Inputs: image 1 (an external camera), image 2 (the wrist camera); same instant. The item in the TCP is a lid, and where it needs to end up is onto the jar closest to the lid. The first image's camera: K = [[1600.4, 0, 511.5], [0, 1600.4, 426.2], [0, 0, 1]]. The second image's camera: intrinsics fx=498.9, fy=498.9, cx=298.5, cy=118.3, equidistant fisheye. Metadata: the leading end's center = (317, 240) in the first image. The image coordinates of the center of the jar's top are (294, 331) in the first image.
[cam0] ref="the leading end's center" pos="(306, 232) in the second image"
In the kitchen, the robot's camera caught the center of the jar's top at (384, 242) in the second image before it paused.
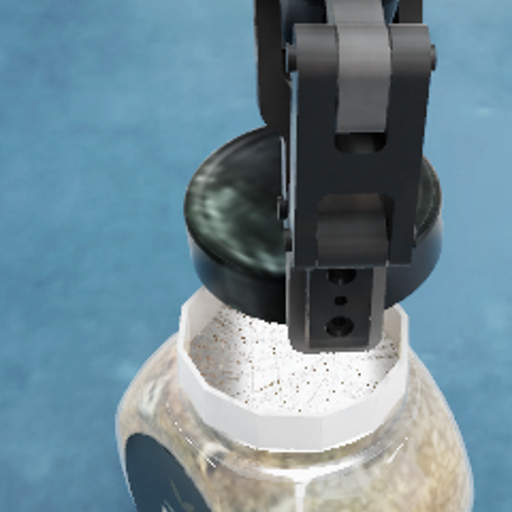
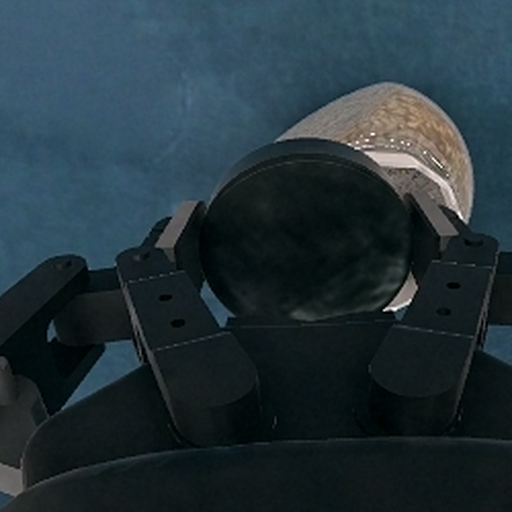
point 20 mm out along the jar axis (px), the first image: (294, 270)
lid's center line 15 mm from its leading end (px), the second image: (307, 258)
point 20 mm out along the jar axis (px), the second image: (397, 269)
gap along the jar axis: 5.8 mm
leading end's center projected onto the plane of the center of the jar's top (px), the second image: (305, 225)
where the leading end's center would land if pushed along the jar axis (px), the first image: (317, 257)

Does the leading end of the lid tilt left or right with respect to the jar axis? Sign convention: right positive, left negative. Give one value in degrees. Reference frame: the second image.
3

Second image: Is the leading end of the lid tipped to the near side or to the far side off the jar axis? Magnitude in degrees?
near side, 5°

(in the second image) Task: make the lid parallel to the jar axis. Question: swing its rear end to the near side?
yes

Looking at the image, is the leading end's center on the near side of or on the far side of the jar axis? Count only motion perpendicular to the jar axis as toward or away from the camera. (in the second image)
near side

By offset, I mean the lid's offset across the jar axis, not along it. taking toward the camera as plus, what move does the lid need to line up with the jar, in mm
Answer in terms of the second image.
-14.4 mm

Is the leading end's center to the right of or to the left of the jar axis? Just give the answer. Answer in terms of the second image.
left

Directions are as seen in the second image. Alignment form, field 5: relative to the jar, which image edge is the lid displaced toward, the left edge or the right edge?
Left edge
